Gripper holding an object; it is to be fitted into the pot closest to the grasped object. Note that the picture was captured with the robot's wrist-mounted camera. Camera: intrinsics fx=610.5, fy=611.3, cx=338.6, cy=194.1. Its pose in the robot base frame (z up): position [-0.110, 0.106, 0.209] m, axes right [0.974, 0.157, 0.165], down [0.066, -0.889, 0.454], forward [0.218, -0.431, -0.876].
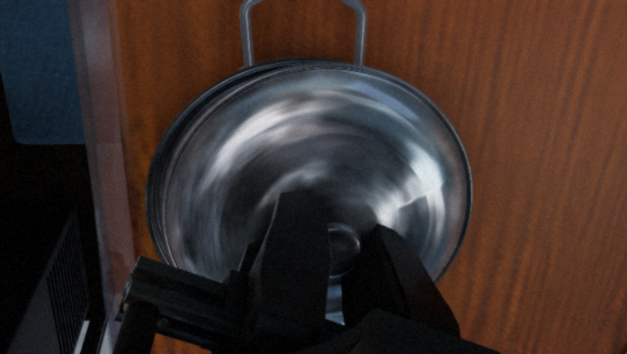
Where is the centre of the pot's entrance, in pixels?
(302, 207)
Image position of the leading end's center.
(319, 214)
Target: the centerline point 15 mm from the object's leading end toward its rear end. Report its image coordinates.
(326, 238)
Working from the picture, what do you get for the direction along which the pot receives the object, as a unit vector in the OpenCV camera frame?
[-0.17, -0.45, 0.88]
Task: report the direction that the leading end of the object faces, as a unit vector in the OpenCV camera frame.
[-0.17, -0.44, 0.88]
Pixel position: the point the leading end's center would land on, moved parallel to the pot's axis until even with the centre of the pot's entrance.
(313, 193)
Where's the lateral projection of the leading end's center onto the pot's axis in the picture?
(307, 229)
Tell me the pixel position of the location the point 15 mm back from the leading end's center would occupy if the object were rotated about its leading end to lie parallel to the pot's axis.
(326, 239)
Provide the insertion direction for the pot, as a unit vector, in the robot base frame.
[0.00, 0.00, -1.00]
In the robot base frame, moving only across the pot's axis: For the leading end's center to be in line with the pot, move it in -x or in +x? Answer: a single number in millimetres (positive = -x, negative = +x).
2.9
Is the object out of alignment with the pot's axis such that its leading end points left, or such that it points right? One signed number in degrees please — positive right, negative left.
-1
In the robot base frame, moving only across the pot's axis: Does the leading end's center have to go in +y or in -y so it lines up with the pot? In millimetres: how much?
5.7 mm -y
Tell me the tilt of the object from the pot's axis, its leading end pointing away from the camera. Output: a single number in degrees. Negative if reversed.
1
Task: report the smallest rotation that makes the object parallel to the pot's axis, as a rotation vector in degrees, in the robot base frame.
[1, 0, 0]
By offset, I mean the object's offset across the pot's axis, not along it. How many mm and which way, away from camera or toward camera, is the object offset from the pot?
4.3 mm toward the camera.
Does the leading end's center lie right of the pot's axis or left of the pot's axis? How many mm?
4.7 mm right
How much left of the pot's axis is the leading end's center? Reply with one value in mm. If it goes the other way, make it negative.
-4.7
